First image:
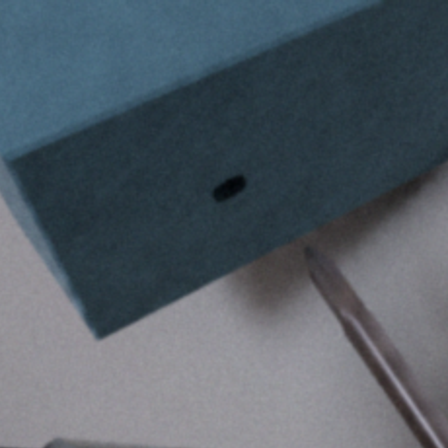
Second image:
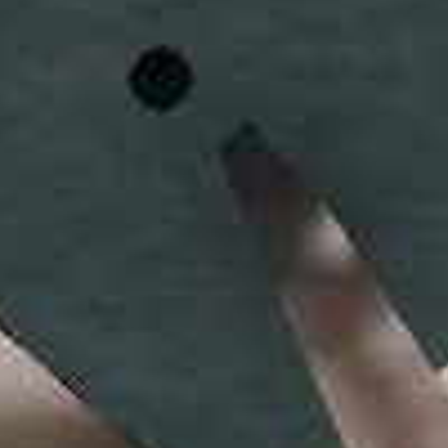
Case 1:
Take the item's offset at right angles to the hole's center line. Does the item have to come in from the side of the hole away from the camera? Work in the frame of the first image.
No

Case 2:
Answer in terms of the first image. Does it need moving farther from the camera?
Yes.

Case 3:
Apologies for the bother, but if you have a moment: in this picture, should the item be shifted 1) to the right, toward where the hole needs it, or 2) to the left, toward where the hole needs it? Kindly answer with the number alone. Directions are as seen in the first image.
2

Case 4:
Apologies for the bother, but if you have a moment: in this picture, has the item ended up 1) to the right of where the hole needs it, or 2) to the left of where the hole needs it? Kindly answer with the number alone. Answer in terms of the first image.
1
